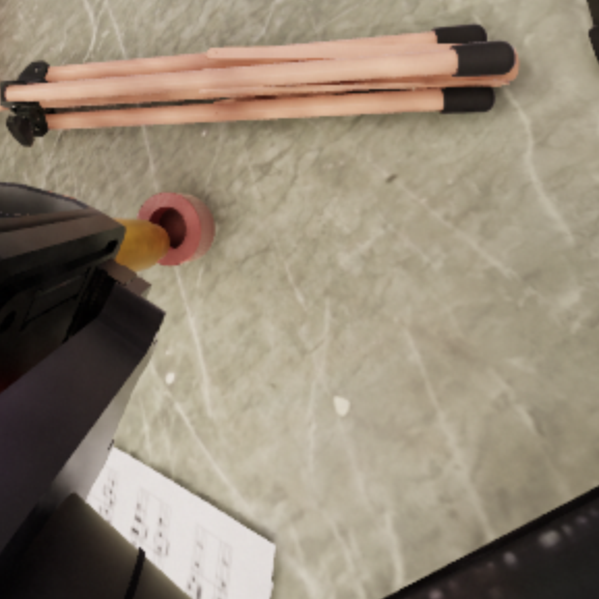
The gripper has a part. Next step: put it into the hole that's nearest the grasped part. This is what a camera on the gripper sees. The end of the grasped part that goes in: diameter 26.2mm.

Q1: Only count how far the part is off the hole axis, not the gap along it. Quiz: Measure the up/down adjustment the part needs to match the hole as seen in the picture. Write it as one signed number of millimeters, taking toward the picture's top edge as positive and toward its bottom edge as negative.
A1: +8.2 mm
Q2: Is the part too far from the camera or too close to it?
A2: Too far from the camera, by 10.0 mm.
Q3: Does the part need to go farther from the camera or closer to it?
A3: Closer to the camera, by 10.0 mm.
